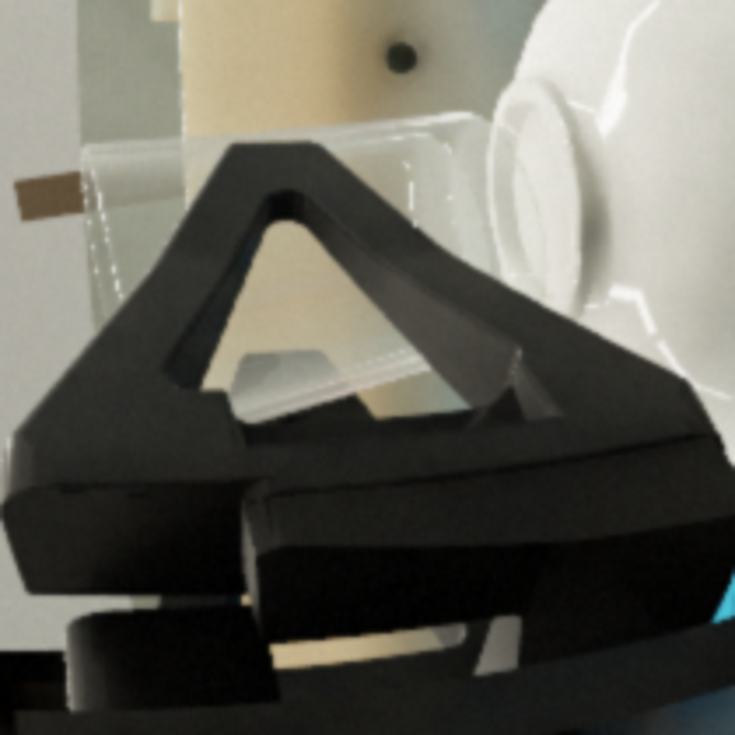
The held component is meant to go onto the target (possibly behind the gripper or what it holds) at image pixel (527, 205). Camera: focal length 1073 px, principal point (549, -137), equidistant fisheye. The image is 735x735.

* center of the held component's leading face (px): (495, 223)
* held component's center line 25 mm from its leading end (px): (359, 253)
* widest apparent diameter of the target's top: 253 px
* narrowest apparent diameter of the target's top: 89 px
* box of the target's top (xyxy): [486, 79, 578, 330]
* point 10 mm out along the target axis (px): (473, 210)
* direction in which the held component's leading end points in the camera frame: [0.86, -0.06, 0.50]
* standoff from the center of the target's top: 6.9 mm
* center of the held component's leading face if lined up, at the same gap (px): (490, 209)
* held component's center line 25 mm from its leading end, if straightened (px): (353, 236)
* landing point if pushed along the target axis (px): (532, 219)
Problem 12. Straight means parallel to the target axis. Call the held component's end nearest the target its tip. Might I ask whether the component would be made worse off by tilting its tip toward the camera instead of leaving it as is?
No
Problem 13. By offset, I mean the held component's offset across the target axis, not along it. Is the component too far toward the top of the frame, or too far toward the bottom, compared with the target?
Too far toward the bottom
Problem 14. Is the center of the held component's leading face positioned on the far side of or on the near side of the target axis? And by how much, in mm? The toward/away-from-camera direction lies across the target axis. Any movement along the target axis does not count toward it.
1.9 mm to the near side
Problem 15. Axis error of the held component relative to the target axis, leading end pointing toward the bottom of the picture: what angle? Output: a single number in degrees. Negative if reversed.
-6.7
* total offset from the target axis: 3.3 mm
